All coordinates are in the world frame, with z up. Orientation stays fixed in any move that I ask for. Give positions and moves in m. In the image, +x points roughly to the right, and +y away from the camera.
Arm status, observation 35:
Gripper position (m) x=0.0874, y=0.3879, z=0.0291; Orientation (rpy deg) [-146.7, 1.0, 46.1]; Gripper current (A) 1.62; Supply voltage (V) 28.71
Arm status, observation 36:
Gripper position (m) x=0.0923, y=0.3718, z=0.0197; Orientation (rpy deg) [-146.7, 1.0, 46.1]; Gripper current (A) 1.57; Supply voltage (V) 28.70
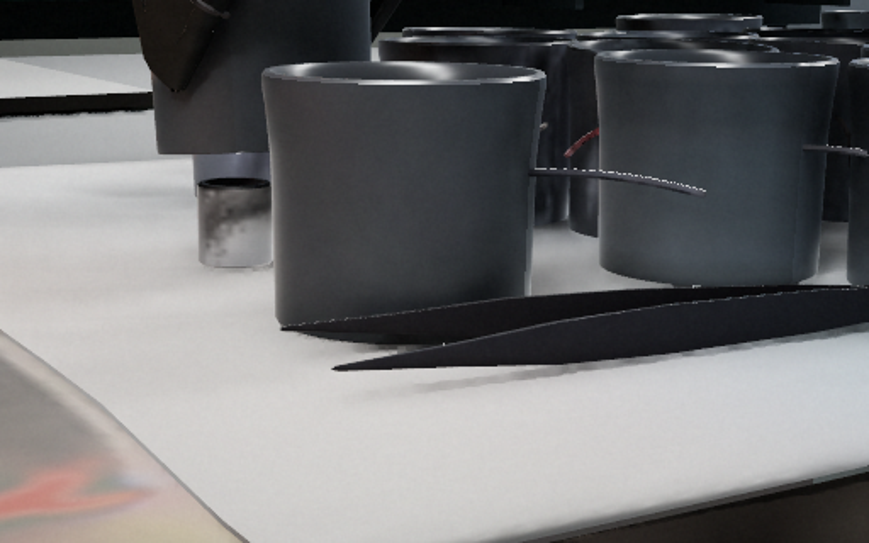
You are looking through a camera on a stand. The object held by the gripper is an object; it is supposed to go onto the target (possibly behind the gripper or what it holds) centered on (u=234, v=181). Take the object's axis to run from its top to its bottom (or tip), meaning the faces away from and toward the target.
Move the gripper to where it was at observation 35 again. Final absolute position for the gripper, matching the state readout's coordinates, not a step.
x=0.0874, y=0.3879, z=0.0291

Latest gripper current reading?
1.57 A

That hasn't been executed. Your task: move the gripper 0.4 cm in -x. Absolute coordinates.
x=0.0883, y=0.3718, z=0.0197
